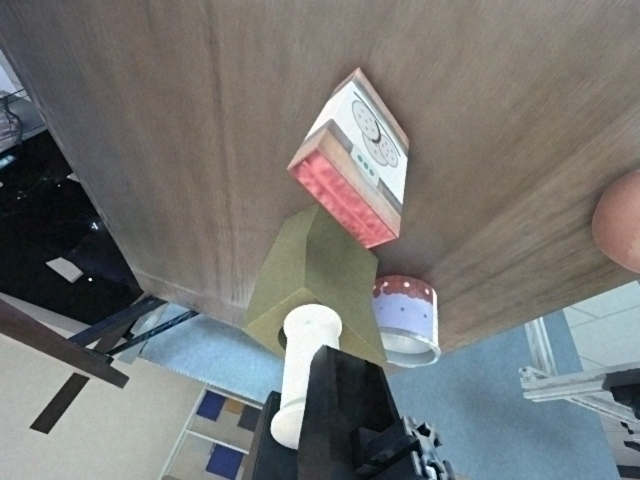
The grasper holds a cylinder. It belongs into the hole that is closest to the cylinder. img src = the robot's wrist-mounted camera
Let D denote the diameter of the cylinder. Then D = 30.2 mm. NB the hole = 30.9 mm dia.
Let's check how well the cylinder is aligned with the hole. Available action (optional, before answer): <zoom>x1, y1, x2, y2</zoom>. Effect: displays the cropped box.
<zoom>260, 230, 410, 380</zoom>
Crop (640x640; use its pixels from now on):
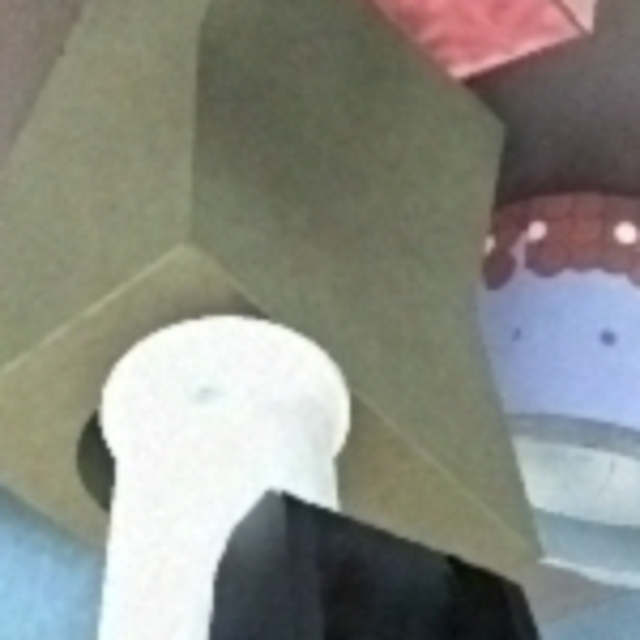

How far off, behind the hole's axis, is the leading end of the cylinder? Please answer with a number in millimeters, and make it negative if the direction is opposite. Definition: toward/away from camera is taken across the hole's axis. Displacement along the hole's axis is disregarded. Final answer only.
-14.2

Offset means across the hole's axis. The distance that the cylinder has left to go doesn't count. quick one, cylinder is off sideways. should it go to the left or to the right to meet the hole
to the left
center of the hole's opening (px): [193, 460]
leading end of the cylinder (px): [225, 407]
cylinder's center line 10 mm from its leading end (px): [225, 474]
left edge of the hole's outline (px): [76, 460]
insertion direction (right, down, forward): [-0.02, -0.48, 0.88]
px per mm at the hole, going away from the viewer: 5.3
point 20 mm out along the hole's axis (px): [189, 598]
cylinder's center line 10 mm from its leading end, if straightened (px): [225, 473]
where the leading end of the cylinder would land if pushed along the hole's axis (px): [225, 382]
